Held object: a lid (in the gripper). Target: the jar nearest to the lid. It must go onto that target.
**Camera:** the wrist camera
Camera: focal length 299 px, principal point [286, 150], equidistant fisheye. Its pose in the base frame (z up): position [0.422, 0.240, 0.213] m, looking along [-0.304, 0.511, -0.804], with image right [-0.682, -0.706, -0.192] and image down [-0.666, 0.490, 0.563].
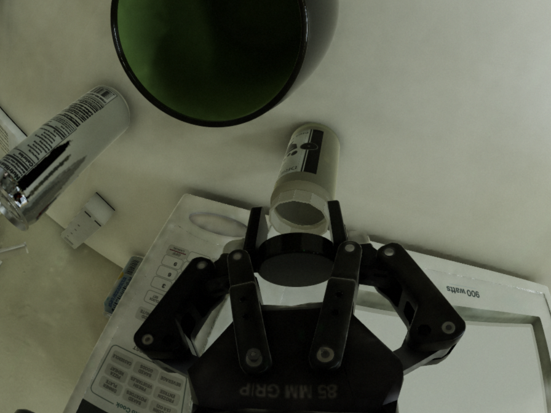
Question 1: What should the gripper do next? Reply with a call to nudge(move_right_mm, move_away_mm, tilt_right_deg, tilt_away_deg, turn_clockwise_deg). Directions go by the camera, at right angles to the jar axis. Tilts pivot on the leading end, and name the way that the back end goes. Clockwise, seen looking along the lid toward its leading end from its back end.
nudge(-3.3, 0.1, -11, -4, 0)
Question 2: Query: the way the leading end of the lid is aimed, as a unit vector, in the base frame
[0.20, 0.07, -0.98]
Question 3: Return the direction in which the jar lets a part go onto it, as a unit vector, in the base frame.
[0.00, 0.00, -1.00]
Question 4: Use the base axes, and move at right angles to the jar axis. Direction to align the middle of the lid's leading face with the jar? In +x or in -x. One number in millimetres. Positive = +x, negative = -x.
2.5
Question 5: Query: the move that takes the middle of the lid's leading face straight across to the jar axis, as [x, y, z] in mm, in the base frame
[2.5, 2.3, 0.0]
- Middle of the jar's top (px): [298, 221]
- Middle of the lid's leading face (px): [297, 253]
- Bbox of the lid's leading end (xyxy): [257, 232, 336, 270]
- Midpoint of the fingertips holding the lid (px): [296, 213]
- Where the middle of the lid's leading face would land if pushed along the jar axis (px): [303, 222]
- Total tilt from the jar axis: 12°
